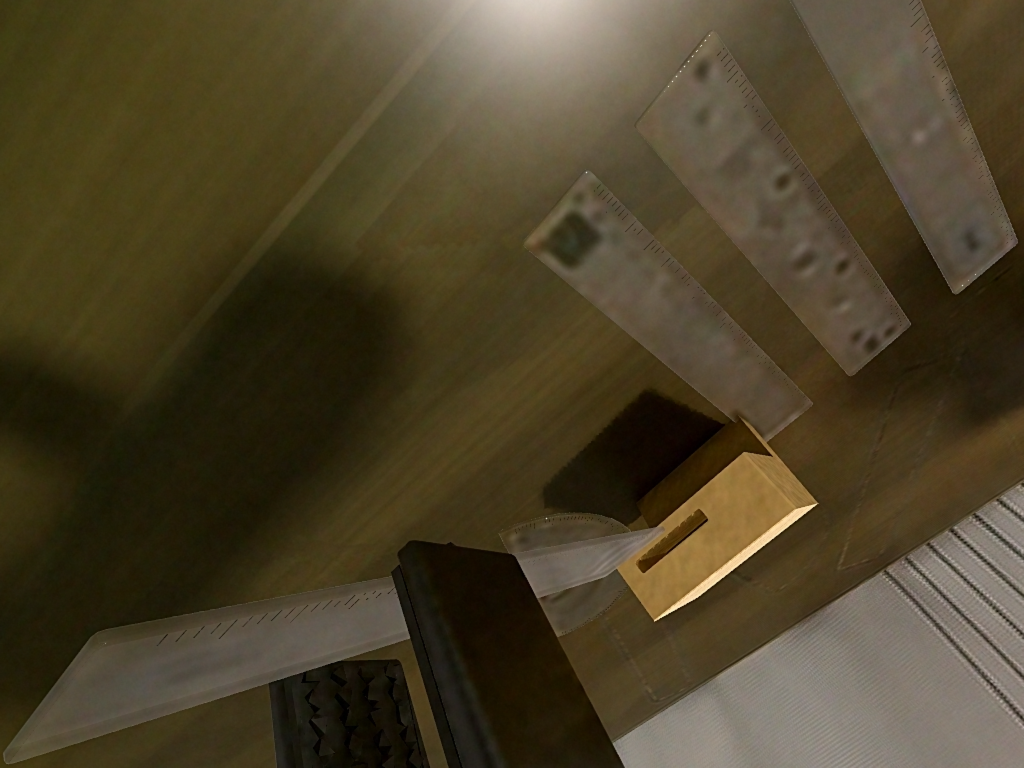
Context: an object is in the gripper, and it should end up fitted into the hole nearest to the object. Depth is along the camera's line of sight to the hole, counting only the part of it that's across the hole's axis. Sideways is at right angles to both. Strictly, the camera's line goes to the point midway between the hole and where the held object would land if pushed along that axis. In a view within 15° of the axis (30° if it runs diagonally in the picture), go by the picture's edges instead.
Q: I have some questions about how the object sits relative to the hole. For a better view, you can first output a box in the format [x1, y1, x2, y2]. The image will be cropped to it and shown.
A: [470, 420, 730, 680]
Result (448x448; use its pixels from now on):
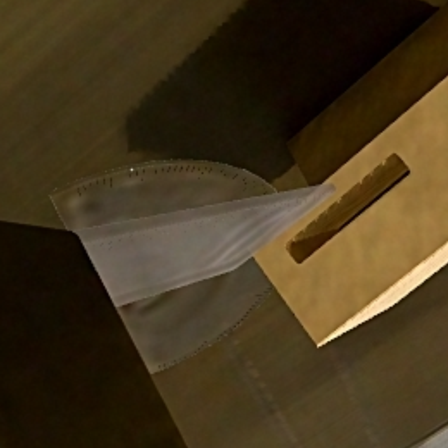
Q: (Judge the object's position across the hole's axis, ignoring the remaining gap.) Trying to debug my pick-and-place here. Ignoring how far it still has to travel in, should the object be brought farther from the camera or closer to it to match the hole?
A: Closer
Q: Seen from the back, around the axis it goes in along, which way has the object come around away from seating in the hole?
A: Clockwise
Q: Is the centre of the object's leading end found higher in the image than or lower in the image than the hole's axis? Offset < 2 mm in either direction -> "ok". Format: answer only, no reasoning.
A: ok
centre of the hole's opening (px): (345, 209)
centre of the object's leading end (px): (282, 227)
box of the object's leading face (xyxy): [230, 183, 337, 269]
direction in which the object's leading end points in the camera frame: [0.57, 0.13, 0.81]
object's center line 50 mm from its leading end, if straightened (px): (155, 260)
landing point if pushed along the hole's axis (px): (311, 219)
